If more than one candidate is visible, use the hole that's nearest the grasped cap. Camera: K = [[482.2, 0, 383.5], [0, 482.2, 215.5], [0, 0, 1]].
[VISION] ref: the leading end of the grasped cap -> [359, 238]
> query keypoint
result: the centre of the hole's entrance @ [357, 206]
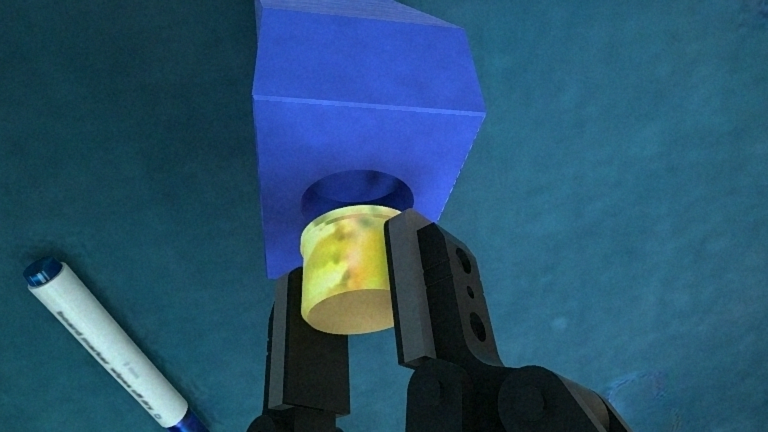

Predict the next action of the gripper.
Shift the grasped cap 3.7 mm away from the camera. Then slide it straight in.
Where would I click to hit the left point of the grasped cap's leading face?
[300, 241]
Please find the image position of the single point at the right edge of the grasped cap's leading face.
[418, 234]
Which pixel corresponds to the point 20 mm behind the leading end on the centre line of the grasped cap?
[363, 303]
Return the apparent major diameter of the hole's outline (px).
114 px
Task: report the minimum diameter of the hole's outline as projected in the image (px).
66 px
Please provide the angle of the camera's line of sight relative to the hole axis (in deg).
54°
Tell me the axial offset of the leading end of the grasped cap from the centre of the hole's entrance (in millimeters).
13.8 mm
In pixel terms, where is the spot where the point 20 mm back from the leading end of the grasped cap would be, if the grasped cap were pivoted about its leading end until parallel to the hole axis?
[362, 303]
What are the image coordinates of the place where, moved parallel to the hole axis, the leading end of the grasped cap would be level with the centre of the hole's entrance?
[358, 198]
